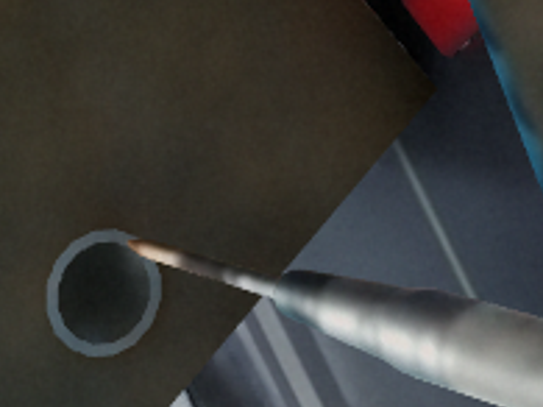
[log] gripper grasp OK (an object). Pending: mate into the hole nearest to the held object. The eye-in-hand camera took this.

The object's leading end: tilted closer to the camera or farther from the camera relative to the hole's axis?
Closer
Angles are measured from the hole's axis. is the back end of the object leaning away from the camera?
yes
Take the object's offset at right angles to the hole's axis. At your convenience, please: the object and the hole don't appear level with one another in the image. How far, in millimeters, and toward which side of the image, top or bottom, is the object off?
Toward the top, 5.1 mm
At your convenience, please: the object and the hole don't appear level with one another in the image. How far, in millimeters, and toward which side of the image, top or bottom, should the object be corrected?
Toward the bottom, 5.1 mm
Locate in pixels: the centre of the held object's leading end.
(129, 242)
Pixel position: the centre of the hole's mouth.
(104, 293)
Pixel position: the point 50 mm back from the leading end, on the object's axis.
(496, 354)
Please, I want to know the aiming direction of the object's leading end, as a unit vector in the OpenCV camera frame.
[-0.52, -0.15, 0.84]
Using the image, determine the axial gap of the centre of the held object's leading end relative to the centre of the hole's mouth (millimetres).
2.0 mm
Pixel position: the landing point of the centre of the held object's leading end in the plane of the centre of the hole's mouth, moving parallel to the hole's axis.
(119, 239)
